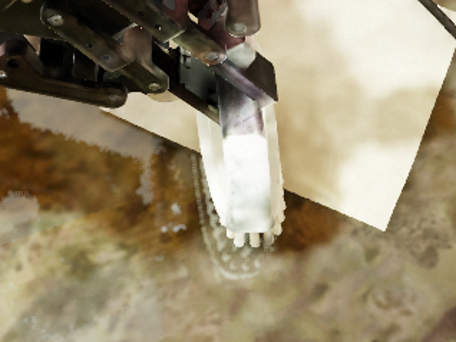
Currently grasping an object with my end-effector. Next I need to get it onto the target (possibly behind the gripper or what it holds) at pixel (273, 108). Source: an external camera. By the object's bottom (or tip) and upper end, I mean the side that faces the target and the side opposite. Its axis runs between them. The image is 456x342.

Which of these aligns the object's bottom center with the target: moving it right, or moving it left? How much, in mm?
Right, 12.6 mm

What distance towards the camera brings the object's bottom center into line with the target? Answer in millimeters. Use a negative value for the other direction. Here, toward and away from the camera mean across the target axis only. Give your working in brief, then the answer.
Bottom at (241, 152), target at (273, 108)
Gap along the axis ≈ 3.2 mm
Pushed straight on, it lands at (240, 155)
Its miss has a component of 51.4 px closer to the camera
Scale that way ≈ 1.69 px/mm
Offset = 51.4 / 1.69 = 30.4 mm
=> -30.4

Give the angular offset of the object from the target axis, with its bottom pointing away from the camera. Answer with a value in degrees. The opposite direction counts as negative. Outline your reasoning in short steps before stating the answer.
Bottom at (241, 152)
50 mm back along its center line: (245, 97)
If it were straight, that would be at (248, 98)
The difference has a component of 0.7 px farther from the camera
At about 1.88 px/mm, that's 0.7 / 1.88 = 0.4 mm
Its upper end leans asin(0.4 / 50) = 0° that way
=> 0
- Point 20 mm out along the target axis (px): (277, 87)
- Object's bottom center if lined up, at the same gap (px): (273, 105)
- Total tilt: 2°
